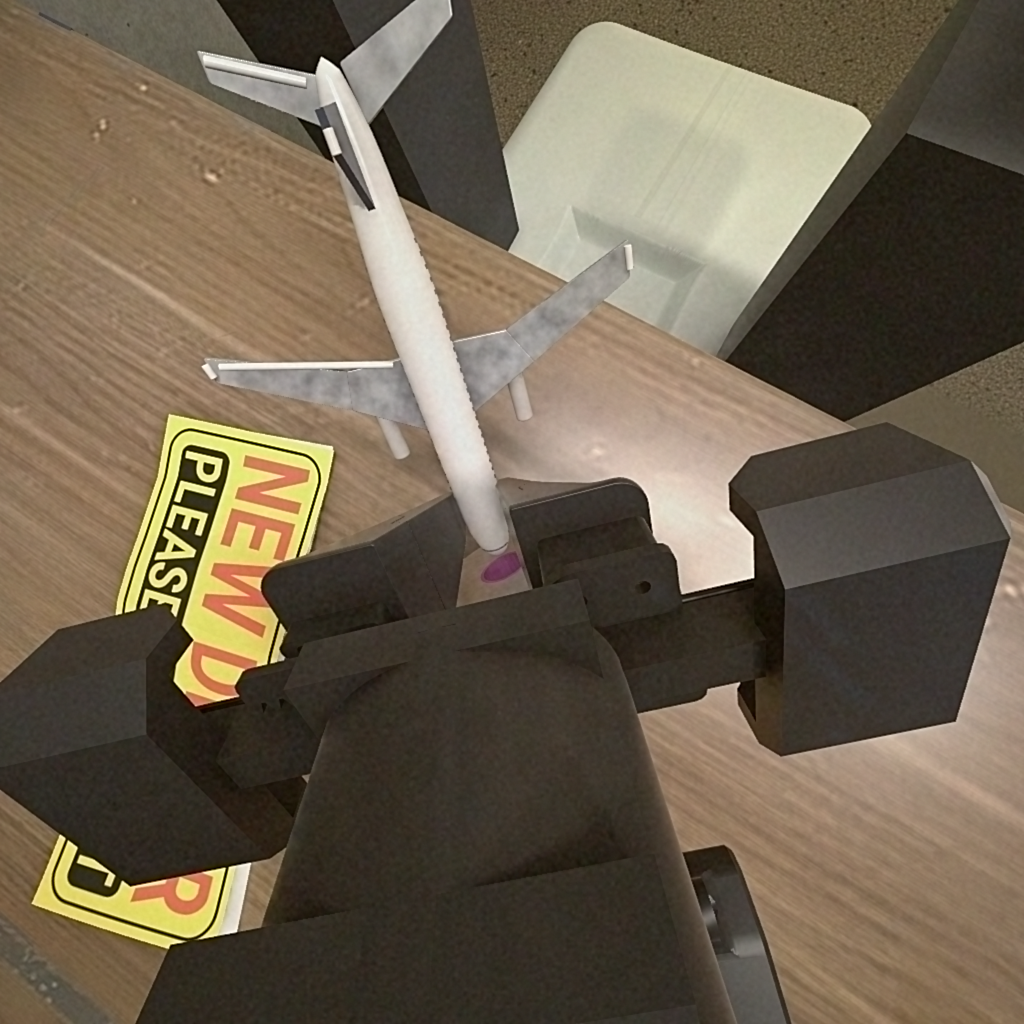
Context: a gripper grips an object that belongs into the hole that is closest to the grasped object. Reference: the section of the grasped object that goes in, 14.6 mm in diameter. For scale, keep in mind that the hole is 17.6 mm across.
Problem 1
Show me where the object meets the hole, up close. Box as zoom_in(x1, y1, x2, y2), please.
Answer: zoom_in(380, 440, 570, 630)
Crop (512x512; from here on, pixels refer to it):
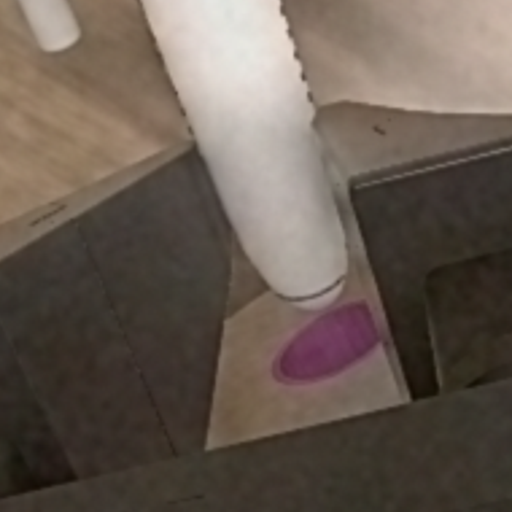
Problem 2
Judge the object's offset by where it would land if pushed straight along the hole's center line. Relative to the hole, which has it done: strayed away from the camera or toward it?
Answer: away
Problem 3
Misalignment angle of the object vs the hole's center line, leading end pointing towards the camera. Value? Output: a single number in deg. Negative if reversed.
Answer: -17
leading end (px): (320, 303)
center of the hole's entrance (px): (335, 340)
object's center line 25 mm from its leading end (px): (268, 165)
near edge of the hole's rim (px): (349, 364)
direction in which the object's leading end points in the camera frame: [0.25, 0.77, 0.58]
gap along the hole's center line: 4.1 mm
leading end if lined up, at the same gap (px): (323, 316)
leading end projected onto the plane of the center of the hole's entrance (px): (332, 327)
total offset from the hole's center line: 4.5 mm
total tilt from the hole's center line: 18 degrees
